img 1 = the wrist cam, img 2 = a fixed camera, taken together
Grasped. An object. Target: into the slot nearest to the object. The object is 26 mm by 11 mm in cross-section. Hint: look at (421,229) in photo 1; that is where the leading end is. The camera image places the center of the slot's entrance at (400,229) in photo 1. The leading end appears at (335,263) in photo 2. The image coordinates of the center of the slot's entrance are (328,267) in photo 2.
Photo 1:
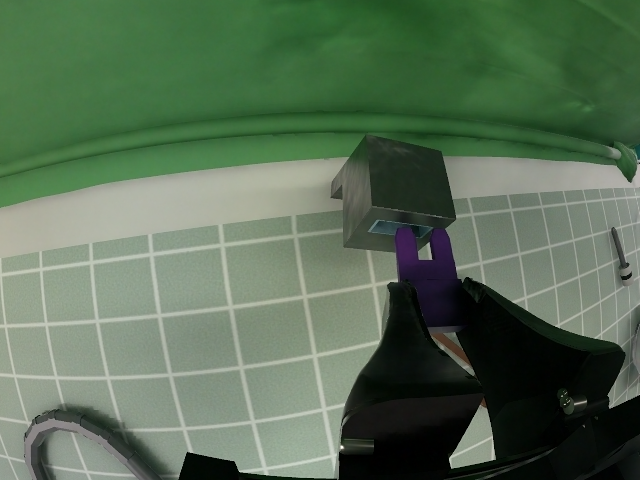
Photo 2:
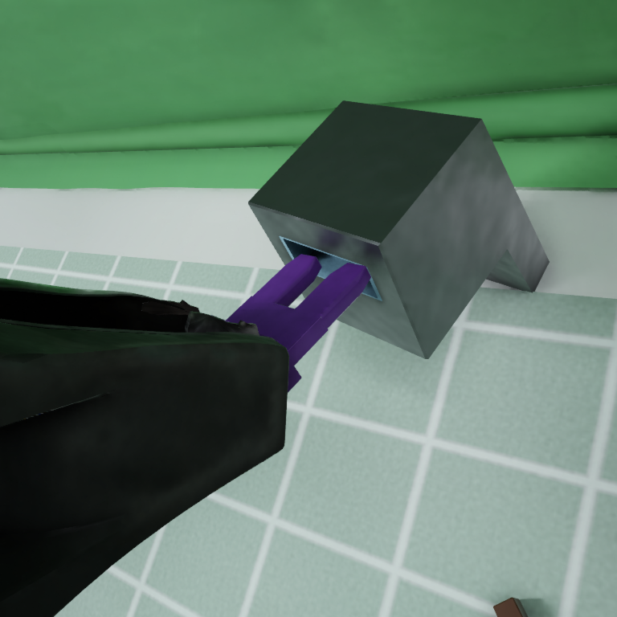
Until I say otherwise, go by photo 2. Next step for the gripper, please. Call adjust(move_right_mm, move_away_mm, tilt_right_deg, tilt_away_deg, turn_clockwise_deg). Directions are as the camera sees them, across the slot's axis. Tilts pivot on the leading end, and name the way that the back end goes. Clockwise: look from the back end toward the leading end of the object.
adjust(-0.7, 9.7, 5, 3, 12)
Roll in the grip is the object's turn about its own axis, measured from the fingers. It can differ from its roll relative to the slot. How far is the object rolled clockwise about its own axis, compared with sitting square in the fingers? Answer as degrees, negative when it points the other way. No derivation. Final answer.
-1.6
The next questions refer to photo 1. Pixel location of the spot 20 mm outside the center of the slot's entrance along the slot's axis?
(404,269)
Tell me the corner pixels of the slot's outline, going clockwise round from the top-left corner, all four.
(379,220), (431,227), (419,237), (370,231)
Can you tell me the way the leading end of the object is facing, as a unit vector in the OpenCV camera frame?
[0.03, -0.86, 0.51]
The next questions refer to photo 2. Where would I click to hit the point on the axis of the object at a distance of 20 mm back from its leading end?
(276,322)
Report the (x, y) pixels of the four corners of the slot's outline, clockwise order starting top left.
(282,238), (363,266), (378,298), (299,268)
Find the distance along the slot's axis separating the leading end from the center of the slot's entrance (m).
0.002 m
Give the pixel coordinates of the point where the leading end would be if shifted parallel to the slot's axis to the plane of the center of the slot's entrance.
(341,257)
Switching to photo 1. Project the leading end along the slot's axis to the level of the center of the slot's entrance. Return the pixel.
(420,225)
